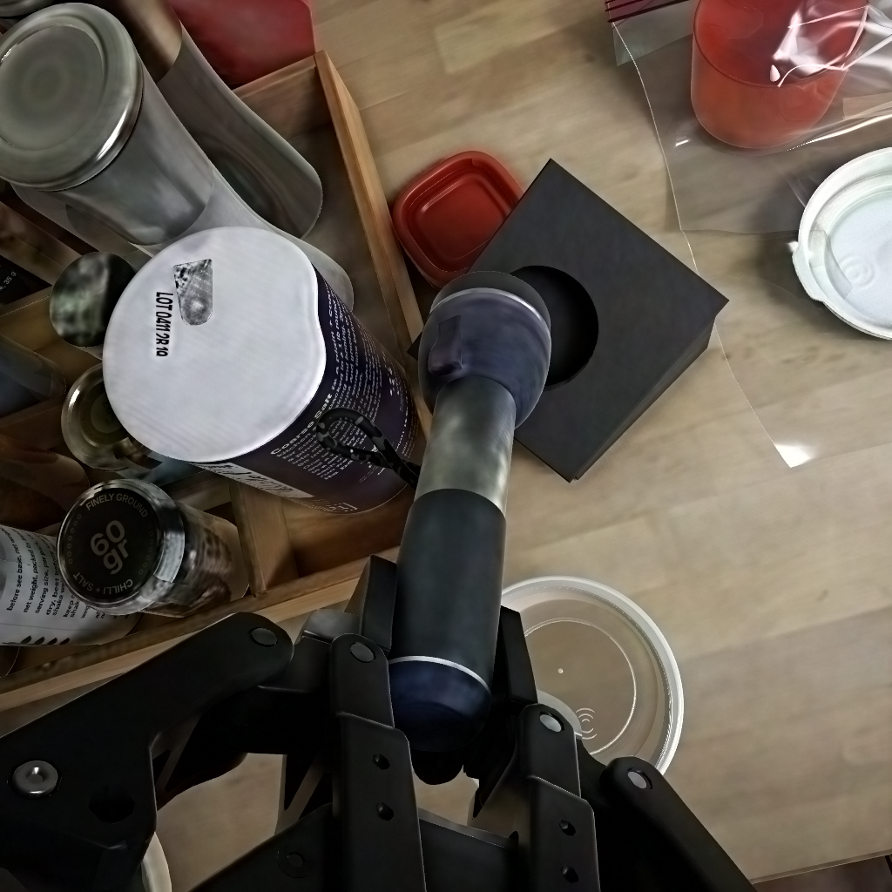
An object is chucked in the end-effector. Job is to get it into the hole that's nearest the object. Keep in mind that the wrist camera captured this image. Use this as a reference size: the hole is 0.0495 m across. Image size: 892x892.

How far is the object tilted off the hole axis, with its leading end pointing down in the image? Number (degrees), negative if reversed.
-29
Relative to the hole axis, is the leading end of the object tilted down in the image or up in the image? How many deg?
Up, 29°
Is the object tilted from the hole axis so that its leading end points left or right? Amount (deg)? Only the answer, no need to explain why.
Left, 2°
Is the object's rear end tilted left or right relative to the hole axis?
Right
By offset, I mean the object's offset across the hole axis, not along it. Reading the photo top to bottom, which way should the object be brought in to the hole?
Toward the bottom
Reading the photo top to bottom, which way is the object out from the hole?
Toward the top
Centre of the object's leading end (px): x=489, y=324
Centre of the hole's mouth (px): x=534, y=329
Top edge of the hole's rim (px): x=536, y=265
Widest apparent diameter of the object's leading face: 121 px
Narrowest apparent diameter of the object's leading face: 103 px
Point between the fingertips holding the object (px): x=432, y=614
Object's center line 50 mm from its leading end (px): x=473, y=415
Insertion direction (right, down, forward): [0.20, -0.22, 0.95]
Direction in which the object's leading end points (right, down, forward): [0.14, -0.67, 0.73]
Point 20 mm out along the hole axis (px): x=529, y=334
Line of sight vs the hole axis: 7°
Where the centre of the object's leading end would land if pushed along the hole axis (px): x=504, y=316
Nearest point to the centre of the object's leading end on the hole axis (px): x=523, y=339
